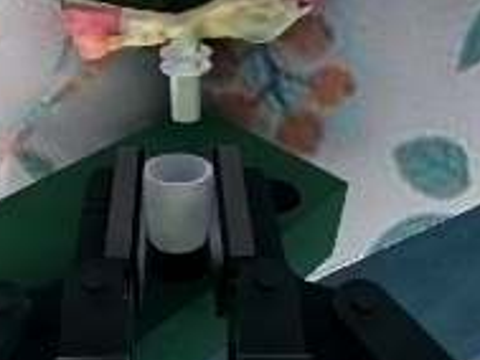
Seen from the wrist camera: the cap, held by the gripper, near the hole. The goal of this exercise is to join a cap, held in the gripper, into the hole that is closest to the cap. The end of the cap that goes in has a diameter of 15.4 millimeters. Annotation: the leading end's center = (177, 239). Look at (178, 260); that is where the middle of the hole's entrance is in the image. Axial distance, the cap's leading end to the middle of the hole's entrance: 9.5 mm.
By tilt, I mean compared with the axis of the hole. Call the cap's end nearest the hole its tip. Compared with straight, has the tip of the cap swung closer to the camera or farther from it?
closer

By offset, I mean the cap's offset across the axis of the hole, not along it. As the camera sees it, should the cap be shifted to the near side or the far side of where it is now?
the far side

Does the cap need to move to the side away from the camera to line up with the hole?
Yes
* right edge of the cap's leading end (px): (206, 239)
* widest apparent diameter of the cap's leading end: 58 px
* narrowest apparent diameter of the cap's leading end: 33 px
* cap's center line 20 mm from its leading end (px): (177, 168)
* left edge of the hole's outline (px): (147, 260)
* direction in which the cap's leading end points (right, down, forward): [-0.02, 0.89, 0.45]
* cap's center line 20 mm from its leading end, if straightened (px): (178, 175)
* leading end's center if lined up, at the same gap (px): (178, 233)
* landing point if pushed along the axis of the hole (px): (177, 266)
